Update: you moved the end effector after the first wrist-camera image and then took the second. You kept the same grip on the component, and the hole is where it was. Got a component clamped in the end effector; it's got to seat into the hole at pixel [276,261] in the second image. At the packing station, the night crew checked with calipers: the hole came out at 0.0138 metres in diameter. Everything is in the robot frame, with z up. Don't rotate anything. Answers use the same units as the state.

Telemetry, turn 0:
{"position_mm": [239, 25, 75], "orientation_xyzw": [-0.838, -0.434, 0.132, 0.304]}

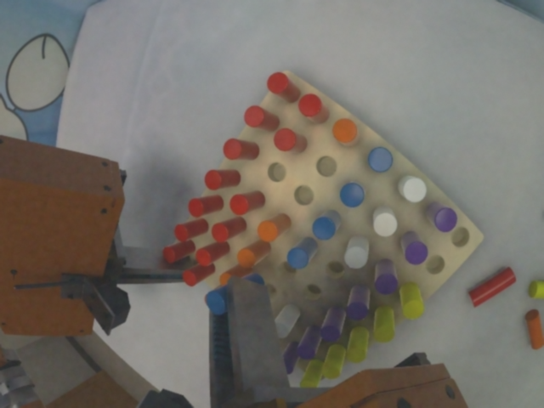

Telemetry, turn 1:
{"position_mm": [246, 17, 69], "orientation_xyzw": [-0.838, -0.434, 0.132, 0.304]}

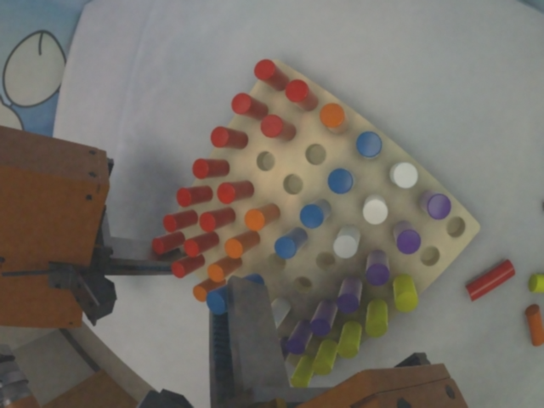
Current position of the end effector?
[246, 17, 69]

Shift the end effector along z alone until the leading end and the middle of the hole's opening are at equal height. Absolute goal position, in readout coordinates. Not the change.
[246, 17, 39]

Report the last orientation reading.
[-0.838, -0.434, 0.132, 0.304]

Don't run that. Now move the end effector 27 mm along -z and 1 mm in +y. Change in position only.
[0, 1, -27]
